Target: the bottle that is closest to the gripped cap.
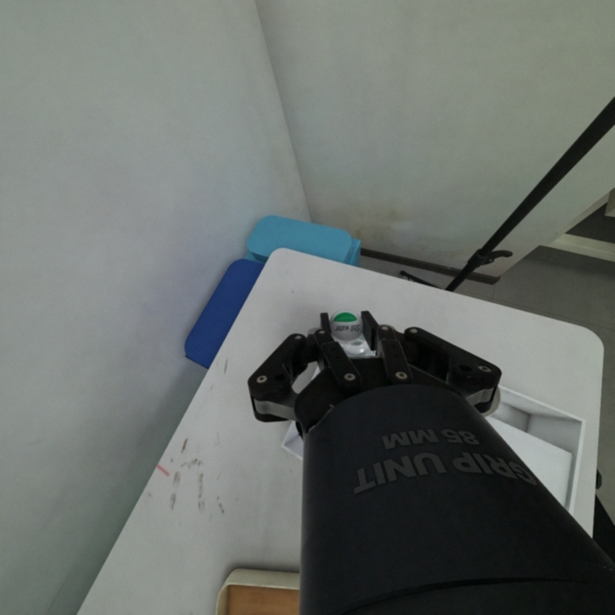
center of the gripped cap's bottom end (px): [344, 328]
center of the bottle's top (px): [355, 334]
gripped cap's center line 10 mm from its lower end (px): [345, 325]
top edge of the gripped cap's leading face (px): [343, 312]
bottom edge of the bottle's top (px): [356, 347]
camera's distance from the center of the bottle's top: 21.8 cm
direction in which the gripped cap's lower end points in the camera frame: [0.05, 0.33, 0.94]
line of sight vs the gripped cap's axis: 15°
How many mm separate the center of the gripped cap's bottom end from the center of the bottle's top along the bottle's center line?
Hard to tell from nearly end-on: about 0 to 23 mm. A look from the side would settle it.
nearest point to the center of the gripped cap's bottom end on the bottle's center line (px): [355, 333]
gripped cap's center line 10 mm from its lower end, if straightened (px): [343, 325]
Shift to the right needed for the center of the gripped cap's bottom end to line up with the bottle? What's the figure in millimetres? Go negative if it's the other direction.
10
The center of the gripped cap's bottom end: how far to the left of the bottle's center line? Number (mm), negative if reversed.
10
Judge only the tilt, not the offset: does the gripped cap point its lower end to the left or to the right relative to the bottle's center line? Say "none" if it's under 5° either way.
left
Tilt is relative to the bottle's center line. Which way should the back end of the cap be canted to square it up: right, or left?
It should be canted left.
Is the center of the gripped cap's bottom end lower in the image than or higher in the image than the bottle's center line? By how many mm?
6 mm higher
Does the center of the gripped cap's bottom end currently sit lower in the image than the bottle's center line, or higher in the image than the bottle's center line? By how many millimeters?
6 mm higher
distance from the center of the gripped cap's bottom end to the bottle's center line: 12 mm
